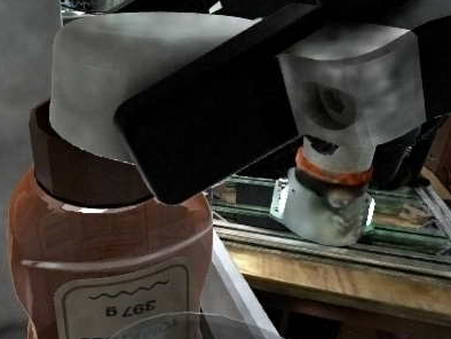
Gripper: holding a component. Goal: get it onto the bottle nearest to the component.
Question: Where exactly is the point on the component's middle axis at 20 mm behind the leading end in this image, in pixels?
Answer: (160, 40)

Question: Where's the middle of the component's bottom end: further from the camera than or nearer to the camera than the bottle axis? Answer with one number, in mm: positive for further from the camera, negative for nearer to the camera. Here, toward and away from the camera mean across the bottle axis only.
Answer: -24

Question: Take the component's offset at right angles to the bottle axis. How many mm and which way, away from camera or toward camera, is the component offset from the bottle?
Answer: 24 mm toward the camera.

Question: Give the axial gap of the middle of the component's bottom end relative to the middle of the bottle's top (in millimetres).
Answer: 8 mm

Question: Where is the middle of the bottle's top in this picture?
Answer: (99, 110)

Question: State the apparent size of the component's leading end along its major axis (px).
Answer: 225 px

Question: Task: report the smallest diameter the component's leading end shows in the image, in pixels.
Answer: 81 px

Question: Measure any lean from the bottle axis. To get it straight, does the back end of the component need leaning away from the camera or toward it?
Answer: Toward the camera

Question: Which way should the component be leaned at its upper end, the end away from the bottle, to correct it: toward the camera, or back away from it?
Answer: Toward the camera

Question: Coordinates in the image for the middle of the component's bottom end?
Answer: (154, 117)

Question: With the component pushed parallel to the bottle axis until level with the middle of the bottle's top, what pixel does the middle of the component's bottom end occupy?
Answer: (154, 144)

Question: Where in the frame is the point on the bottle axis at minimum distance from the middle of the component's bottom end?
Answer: (98, 88)

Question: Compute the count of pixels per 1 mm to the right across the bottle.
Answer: 3.0

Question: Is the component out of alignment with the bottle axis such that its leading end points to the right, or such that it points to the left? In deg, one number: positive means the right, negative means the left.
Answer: -5

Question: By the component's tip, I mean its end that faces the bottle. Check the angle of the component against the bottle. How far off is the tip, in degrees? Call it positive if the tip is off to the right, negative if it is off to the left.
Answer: -5°

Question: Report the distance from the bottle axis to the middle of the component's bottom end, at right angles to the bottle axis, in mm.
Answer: 29 mm
